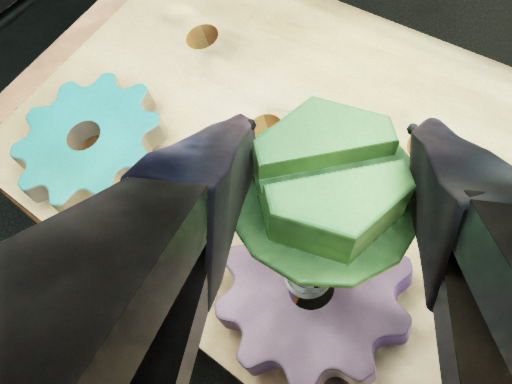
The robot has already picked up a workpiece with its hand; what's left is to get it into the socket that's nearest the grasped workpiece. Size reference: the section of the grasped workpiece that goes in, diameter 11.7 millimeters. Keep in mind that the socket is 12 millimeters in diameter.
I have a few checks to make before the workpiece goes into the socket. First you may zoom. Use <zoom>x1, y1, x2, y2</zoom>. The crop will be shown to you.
<zoom>200, 190, 360, 350</zoom>
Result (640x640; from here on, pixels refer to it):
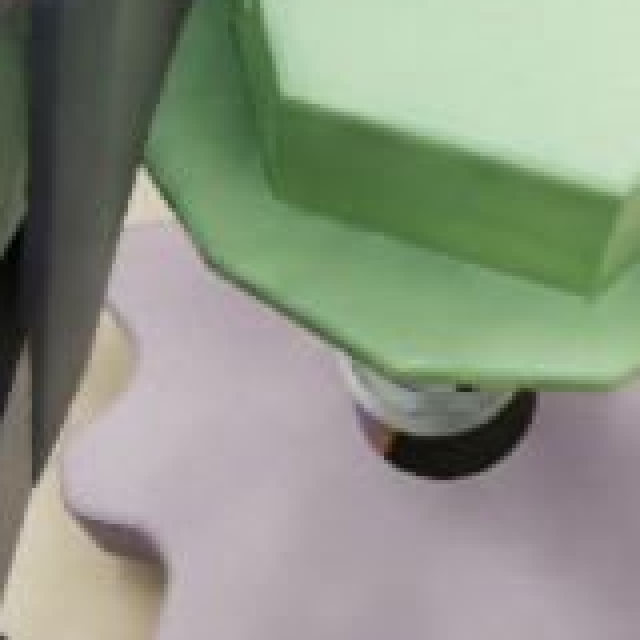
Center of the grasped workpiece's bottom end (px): (422, 352)
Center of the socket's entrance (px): (444, 389)
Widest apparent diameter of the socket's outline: 184 px
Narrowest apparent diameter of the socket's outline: 172 px
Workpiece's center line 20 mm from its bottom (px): (446, 233)
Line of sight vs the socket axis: 22°
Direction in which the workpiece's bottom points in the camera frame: [0.01, 0.46, 0.89]
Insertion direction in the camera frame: [0.21, 0.49, 0.85]
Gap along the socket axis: 7.9 mm
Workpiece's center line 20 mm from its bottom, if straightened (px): (373, 221)
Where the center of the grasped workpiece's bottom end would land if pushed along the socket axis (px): (438, 396)
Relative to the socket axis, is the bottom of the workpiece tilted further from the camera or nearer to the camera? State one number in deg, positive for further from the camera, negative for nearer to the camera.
6
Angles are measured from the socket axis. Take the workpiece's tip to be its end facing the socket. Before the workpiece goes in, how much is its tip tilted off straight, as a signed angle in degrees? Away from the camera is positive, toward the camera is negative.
+6°
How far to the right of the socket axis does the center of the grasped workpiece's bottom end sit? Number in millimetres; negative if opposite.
-0.5
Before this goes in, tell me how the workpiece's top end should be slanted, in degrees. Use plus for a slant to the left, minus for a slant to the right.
+10°
